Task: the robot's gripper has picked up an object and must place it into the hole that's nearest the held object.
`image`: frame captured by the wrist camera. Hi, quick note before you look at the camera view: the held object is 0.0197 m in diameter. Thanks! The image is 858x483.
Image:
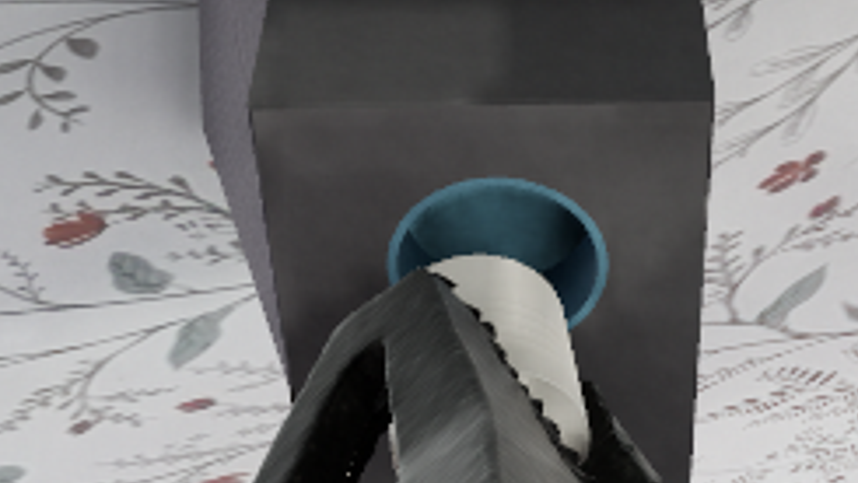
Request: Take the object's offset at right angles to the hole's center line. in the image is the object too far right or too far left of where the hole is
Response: too far left

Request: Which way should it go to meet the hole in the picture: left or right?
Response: Right

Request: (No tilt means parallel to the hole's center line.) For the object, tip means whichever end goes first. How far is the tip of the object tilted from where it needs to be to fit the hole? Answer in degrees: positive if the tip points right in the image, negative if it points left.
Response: -6°

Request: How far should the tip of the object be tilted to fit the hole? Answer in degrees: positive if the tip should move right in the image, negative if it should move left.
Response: +6°

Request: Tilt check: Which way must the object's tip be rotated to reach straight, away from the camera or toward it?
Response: The tip must be rotated 5° toward the camera.

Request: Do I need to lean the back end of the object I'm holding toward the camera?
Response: No.

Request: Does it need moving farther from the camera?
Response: Yes.

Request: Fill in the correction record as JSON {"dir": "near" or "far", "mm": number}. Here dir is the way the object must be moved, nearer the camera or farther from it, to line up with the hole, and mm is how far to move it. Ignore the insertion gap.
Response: {"dir": "far", "mm": 4.7}
